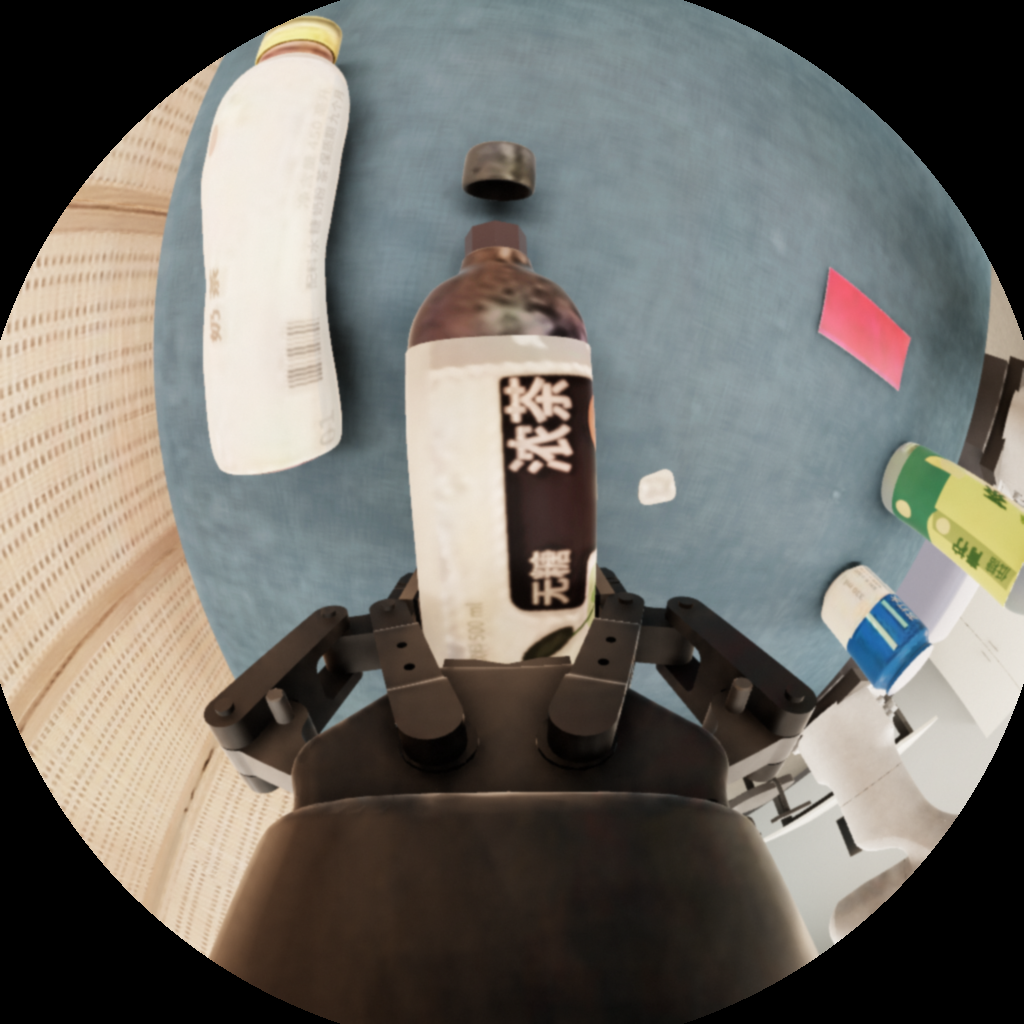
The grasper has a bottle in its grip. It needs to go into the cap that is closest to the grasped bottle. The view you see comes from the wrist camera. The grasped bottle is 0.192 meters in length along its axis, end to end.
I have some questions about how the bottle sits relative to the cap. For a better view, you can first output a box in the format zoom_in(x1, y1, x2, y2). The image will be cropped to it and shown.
zoom_in(310, 150, 650, 490)
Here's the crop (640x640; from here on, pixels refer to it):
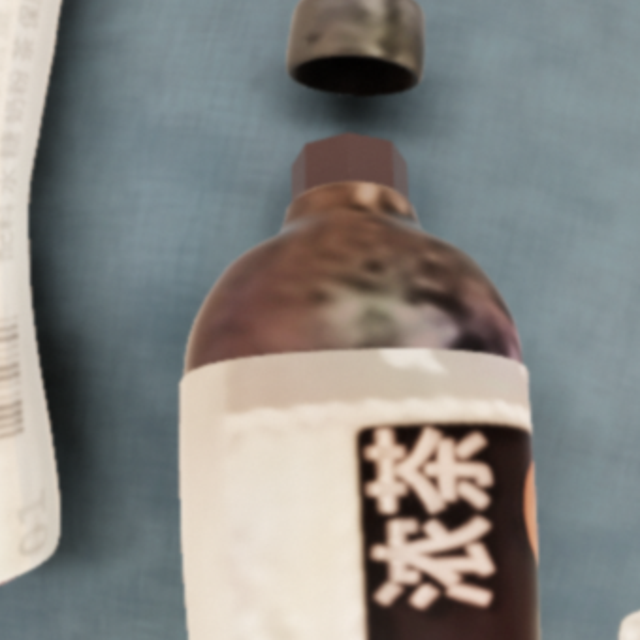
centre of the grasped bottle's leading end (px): (349, 163)
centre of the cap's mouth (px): (354, 76)
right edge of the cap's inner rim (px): (414, 81)
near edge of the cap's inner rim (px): (356, 55)
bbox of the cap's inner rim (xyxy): [294, 55, 413, 95]
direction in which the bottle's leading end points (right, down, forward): [-0.03, -0.99, -0.15]
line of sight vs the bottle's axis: 56.2°
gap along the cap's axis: 21 mm
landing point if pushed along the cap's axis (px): (356, 75)

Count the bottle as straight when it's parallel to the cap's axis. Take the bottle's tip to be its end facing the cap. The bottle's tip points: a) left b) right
a

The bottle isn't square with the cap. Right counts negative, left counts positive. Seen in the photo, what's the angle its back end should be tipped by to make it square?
4.7°

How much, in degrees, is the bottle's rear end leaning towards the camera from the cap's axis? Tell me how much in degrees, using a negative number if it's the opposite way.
+19.2

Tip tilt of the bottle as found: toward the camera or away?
As found, the tip is tilted 19.2° away from the camera.
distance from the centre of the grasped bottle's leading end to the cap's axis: 1 mm
